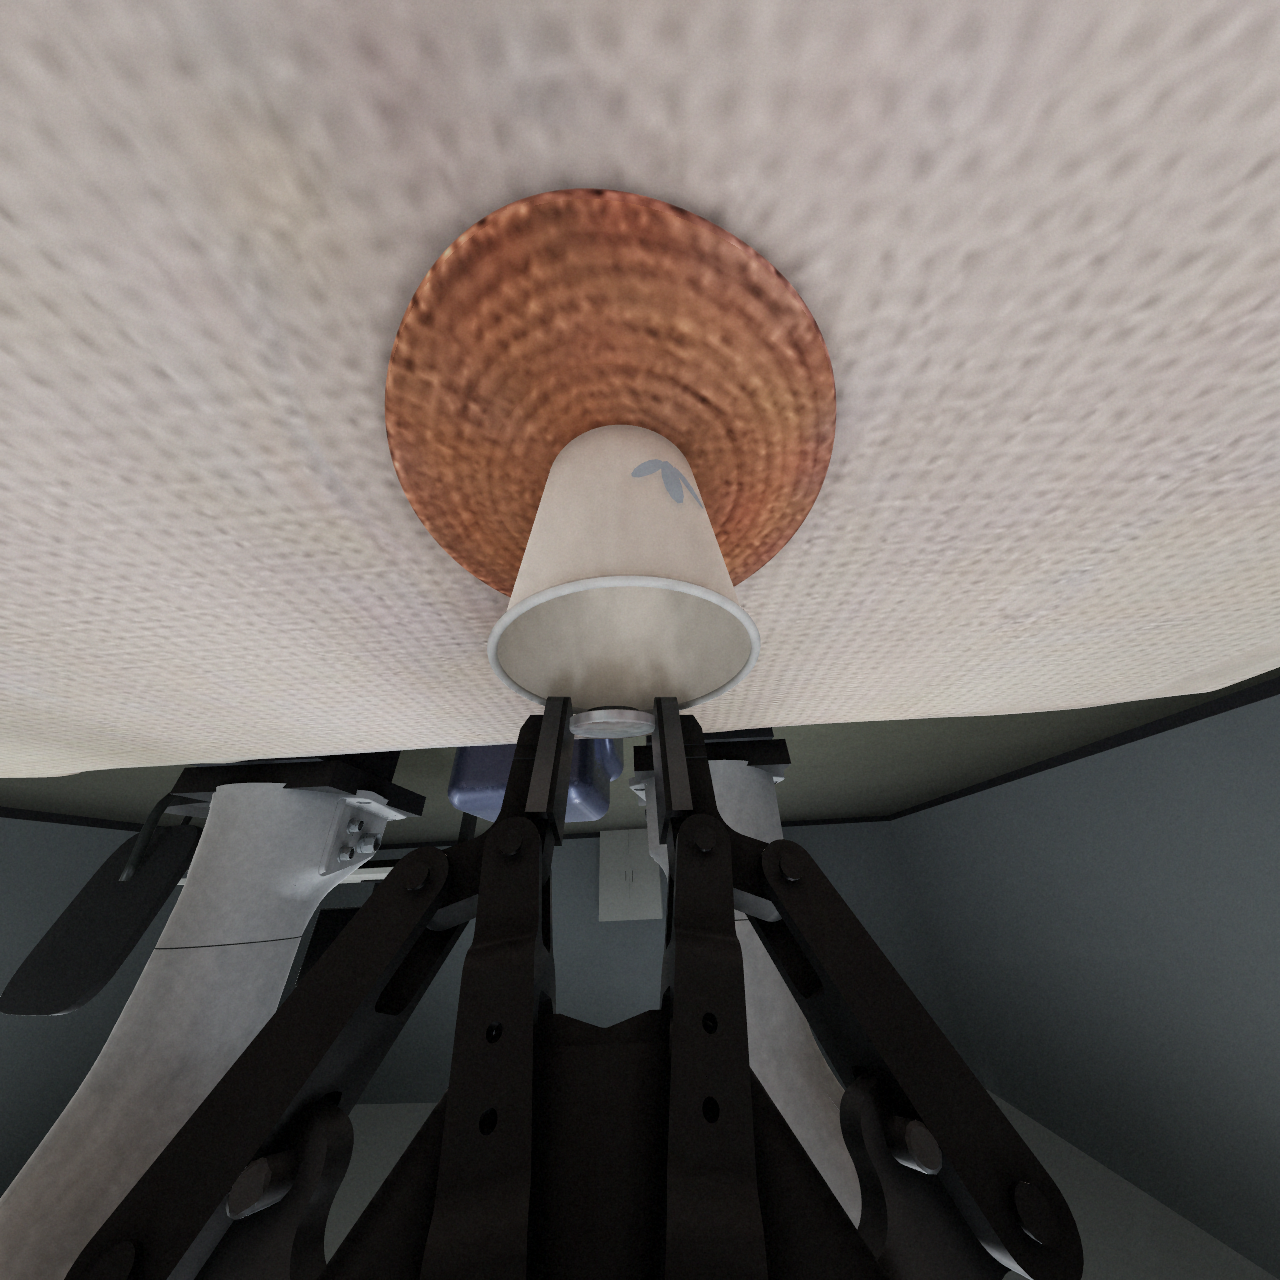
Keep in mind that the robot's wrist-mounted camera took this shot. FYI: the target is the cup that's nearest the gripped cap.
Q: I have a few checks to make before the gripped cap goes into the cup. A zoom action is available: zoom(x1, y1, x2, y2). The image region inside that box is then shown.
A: zoom(380, 380, 880, 880)
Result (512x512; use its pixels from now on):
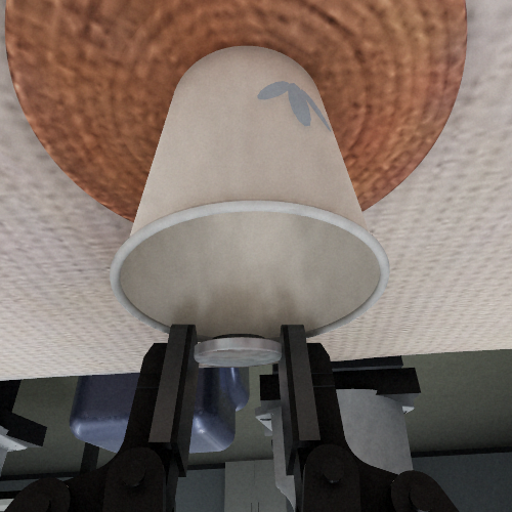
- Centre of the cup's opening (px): (252, 296)
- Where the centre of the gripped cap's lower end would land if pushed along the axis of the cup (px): (238, 333)
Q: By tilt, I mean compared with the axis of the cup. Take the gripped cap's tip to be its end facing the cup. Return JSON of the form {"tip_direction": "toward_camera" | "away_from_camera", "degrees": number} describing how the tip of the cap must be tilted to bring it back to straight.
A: {"tip_direction": "away_from_camera", "degrees": 9}
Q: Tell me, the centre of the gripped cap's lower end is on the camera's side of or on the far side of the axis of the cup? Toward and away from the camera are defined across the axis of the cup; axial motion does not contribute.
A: Far side
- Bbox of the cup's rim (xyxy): [119, 213, 380, 344]
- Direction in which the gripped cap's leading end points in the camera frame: [-0.03, -0.92, 0.40]
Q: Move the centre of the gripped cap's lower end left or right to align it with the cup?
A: Right
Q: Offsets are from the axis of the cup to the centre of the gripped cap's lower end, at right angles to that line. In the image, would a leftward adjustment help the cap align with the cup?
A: No
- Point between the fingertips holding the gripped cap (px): (238, 358)
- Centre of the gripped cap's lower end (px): (238, 340)
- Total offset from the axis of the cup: 25 mm
